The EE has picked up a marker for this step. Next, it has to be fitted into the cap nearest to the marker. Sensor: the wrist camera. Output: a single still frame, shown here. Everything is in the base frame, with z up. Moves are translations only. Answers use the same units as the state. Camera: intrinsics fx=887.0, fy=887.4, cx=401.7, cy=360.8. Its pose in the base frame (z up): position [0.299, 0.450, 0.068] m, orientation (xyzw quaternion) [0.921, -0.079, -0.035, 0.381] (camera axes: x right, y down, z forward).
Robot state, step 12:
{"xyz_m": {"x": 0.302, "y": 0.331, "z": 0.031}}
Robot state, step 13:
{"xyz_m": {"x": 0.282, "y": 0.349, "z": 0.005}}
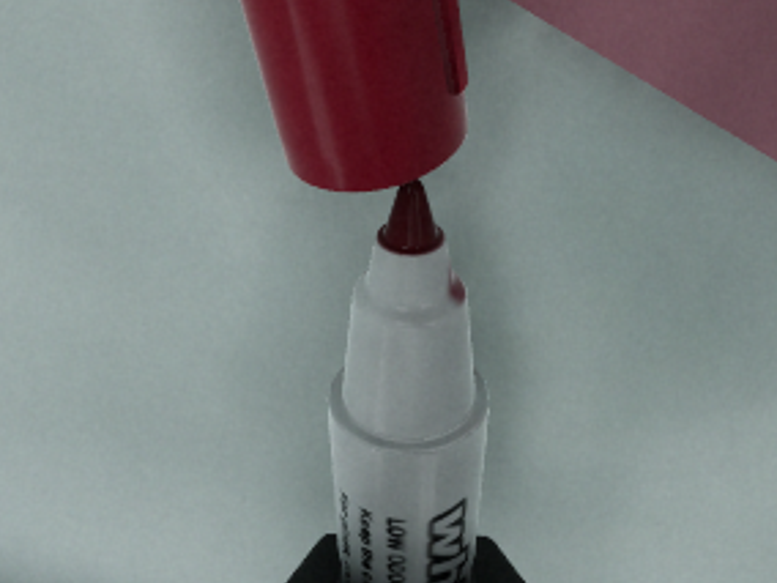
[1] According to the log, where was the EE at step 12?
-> {"x": 0.302, "y": 0.331, "z": 0.031}
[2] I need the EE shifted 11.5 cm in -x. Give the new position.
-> {"x": 0.167, "y": 0.349, "z": 0.005}
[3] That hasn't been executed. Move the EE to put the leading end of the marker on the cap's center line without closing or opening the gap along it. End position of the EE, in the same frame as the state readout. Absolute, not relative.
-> {"x": 0.279, "y": 0.349, "z": 0.002}
